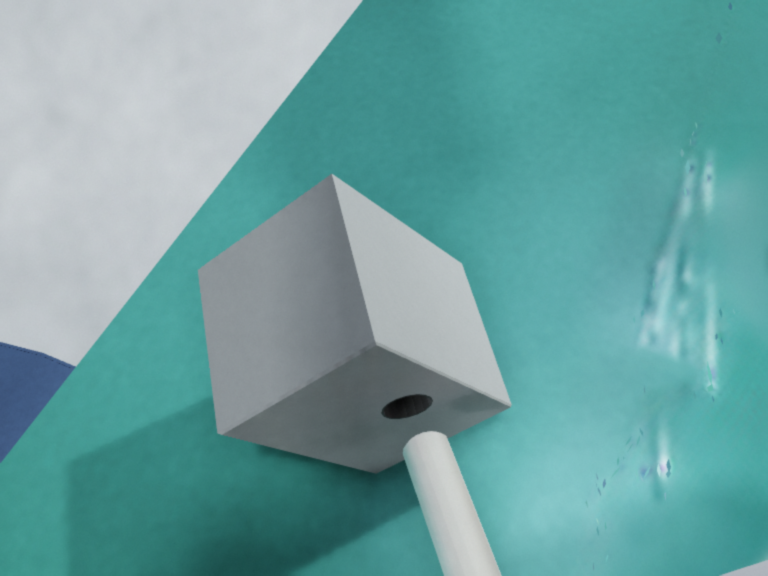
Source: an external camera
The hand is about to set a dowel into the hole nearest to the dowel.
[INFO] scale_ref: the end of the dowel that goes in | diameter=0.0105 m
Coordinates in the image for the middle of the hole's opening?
(407, 406)
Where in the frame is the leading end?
(423, 443)
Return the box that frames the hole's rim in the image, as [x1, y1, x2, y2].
[383, 395, 431, 418]
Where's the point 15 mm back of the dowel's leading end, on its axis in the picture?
(445, 501)
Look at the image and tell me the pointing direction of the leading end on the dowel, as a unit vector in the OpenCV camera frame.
[-0.26, -0.68, 0.69]
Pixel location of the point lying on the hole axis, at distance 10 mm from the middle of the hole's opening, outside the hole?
(418, 447)
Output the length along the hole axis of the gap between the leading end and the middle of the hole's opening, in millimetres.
9
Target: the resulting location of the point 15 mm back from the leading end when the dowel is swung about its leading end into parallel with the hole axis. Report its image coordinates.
(441, 507)
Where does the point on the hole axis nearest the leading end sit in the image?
(417, 444)
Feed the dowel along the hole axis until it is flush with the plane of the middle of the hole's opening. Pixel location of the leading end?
(413, 405)
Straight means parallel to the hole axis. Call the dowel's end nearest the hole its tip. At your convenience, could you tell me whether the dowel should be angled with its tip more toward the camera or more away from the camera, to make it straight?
Toward
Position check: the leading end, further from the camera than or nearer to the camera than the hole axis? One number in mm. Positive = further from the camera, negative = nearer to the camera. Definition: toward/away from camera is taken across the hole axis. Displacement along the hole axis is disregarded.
0
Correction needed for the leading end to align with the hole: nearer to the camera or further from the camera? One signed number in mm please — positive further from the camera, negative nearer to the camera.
0
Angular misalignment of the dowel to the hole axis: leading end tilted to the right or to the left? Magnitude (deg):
4.1 degrees left
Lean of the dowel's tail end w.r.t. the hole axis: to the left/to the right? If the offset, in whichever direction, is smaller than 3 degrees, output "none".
right
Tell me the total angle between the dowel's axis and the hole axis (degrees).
11.8
